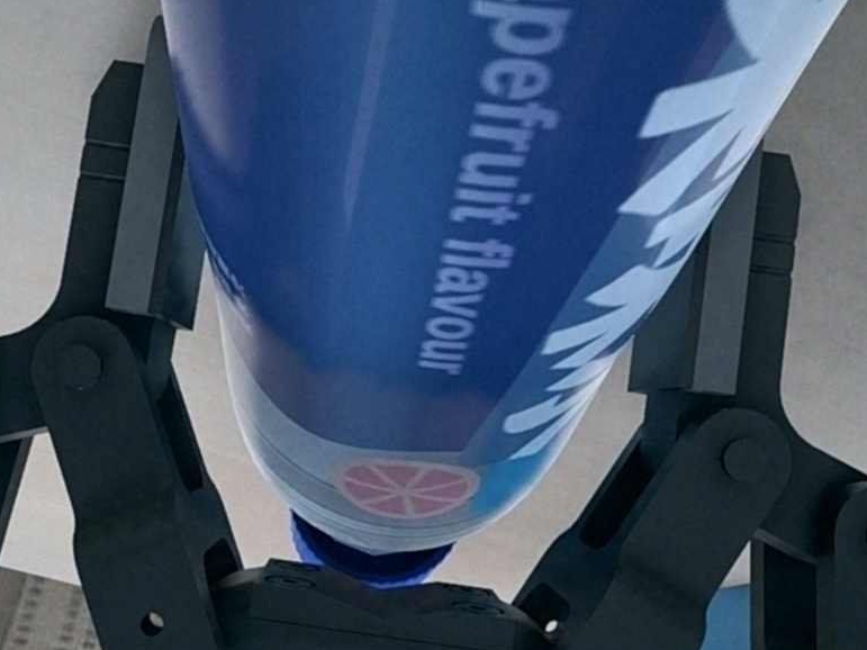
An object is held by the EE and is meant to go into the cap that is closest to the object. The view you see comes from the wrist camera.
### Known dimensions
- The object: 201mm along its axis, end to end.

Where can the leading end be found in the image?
(381, 480)
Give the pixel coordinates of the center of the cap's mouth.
(378, 496)
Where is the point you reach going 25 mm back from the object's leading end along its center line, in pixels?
(390, 436)
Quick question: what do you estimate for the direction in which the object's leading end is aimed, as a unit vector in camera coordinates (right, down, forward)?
[-0.06, 0.48, 0.88]
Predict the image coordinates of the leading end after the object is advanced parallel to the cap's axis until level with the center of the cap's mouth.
(379, 484)
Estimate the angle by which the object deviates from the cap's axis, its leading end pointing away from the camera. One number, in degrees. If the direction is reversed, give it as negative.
1
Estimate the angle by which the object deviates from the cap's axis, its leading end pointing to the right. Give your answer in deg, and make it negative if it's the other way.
3
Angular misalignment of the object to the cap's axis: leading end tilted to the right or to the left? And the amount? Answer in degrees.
3 deg right
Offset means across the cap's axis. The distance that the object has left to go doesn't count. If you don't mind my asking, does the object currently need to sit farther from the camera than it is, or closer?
closer
